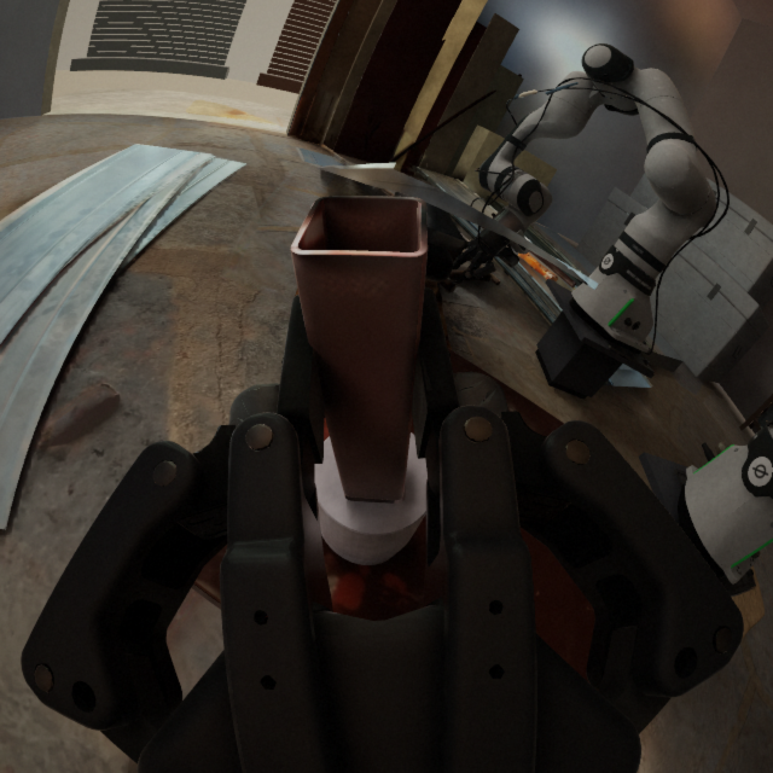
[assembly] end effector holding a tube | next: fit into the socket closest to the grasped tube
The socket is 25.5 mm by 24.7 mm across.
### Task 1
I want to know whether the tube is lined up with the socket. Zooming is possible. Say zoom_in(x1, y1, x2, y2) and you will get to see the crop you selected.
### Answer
zoom_in(230, 290, 510, 570)
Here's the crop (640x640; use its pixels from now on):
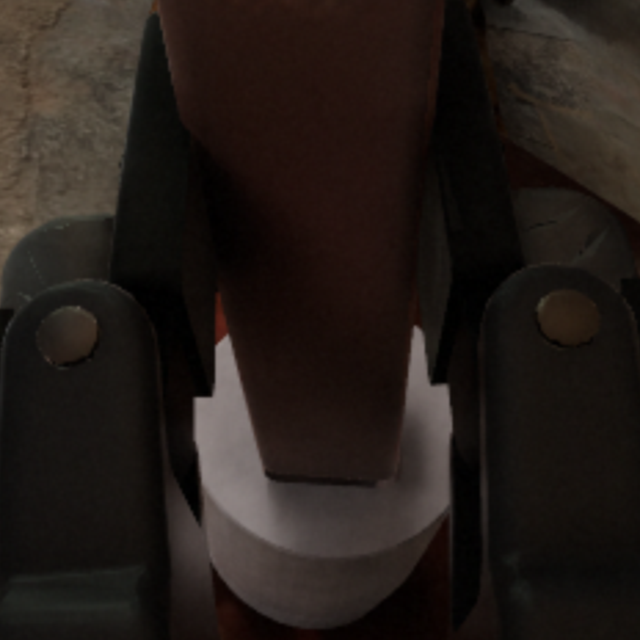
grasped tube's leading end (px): (333, 413)
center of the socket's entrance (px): (333, 419)
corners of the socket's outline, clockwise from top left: (269, 353), (400, 362), (401, 488), (260, 480)
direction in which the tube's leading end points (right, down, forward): [0.00, 0.61, 0.79]
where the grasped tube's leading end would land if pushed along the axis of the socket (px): (332, 419)
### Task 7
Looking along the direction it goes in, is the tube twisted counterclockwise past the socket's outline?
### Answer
No.
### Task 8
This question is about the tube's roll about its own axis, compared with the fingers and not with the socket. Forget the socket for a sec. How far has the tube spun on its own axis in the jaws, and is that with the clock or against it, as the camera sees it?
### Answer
7.9 degrees with the clock
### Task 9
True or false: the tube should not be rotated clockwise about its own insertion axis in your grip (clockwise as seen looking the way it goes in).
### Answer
True
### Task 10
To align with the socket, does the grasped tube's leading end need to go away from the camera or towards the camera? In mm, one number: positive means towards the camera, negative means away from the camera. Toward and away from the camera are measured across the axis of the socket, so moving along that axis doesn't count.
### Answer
0.0
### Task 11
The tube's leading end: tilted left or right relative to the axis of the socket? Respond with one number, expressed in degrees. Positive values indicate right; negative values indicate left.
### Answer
5.8
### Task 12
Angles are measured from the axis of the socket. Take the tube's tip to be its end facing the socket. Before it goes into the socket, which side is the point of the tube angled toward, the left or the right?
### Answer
It's angled toward the right.
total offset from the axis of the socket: 0.1 mm
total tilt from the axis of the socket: 5.8 degrees
